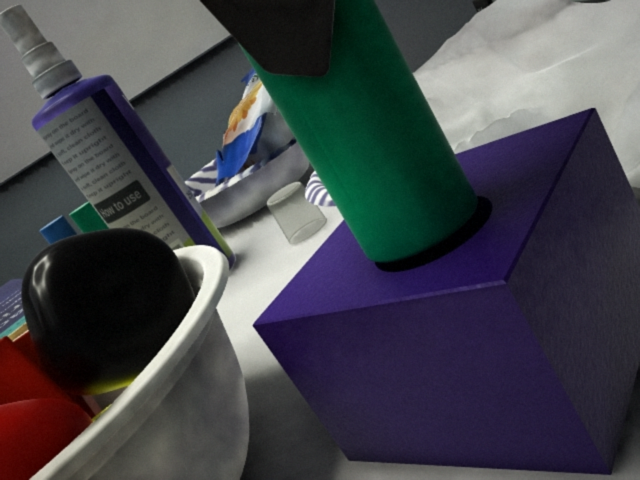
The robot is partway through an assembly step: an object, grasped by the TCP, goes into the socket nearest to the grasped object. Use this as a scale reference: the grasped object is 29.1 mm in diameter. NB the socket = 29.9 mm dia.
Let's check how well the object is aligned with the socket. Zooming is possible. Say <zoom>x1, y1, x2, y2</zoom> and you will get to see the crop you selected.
<zoom>270, 0, 570, 300</zoom>
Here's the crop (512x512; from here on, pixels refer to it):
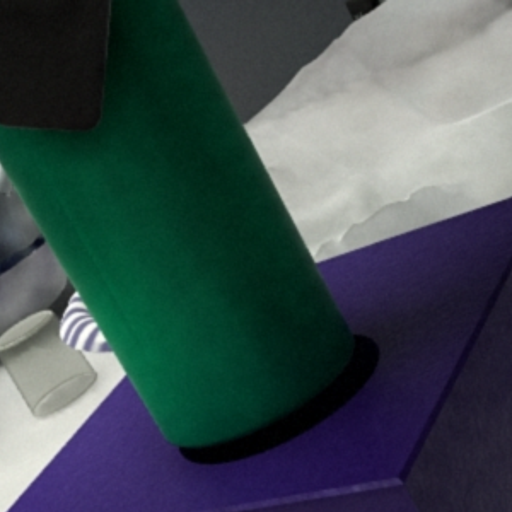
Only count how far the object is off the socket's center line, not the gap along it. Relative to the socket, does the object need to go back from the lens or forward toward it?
Forward toward the lens, 3 mm.
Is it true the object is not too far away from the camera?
No
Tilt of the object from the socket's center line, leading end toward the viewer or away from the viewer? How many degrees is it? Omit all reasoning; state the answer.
toward, 1 deg
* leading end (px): (258, 388)
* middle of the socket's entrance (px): (275, 396)
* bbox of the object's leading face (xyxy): [165, 329, 356, 450]
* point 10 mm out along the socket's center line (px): (240, 335)
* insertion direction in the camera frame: [0.51, 0.80, 0.30]
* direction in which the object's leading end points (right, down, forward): [0.50, 0.81, 0.29]
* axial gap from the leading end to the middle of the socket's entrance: 1 mm
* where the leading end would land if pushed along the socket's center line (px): (262, 395)
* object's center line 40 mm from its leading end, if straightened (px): (110, 132)
